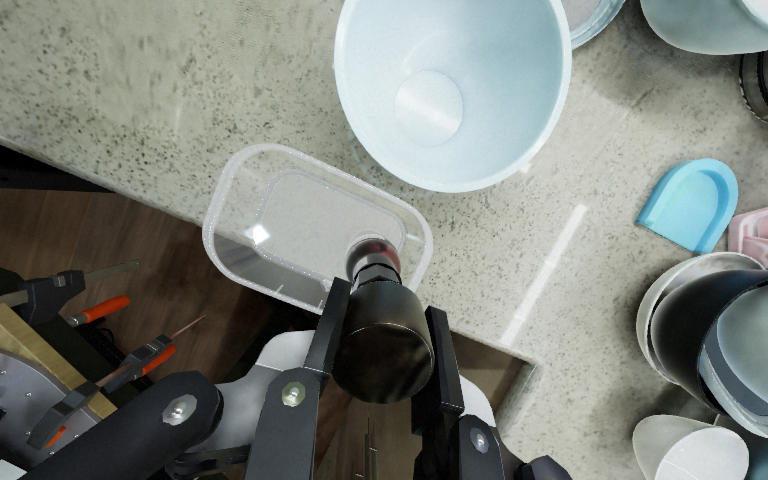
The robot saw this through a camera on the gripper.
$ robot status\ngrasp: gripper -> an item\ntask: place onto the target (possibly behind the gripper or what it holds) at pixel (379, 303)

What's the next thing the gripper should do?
Swing the item's back end 6° right and 10° to the near side, pivoting on its leading end. Shift the item 3.1 mm to the far side. Then guide it straight on.

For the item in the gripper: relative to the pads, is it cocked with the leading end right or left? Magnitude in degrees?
1° right

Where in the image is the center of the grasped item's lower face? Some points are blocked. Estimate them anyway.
(382, 316)

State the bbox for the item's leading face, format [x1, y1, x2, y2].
[342, 280, 423, 349]

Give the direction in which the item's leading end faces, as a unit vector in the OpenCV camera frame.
[0.00, -0.33, 0.95]

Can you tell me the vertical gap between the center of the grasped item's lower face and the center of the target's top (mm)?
21.0

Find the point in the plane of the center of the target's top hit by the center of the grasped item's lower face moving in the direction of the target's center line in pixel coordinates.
(379, 297)

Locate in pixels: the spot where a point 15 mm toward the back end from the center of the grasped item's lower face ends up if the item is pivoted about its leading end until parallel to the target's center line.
(386, 336)
